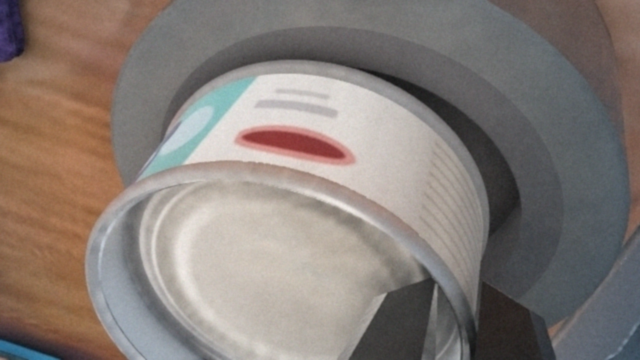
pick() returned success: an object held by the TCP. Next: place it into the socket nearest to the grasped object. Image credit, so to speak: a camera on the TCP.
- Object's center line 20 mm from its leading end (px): [291, 277]
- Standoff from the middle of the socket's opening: 4 mm
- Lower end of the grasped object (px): [319, 205]
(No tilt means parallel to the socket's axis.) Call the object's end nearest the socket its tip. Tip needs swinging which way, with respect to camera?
Toward the camera.
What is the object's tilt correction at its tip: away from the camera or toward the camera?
The tip needs 4° toward the camera.
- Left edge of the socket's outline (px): [193, 153]
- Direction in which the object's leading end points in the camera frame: [0.24, -0.61, 0.76]
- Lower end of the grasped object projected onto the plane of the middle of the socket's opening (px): [324, 193]
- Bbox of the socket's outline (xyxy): [193, 65, 521, 313]
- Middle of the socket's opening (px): [349, 207]
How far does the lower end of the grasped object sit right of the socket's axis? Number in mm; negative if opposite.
-6
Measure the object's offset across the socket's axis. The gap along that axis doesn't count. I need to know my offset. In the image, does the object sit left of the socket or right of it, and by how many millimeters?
Left of it, 6 mm
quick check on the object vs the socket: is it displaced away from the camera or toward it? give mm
toward the camera, 2 mm
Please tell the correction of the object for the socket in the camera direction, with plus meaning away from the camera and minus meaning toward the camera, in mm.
+2 mm
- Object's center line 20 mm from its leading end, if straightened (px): [291, 282]
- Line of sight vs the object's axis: 43°
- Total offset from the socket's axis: 6 mm
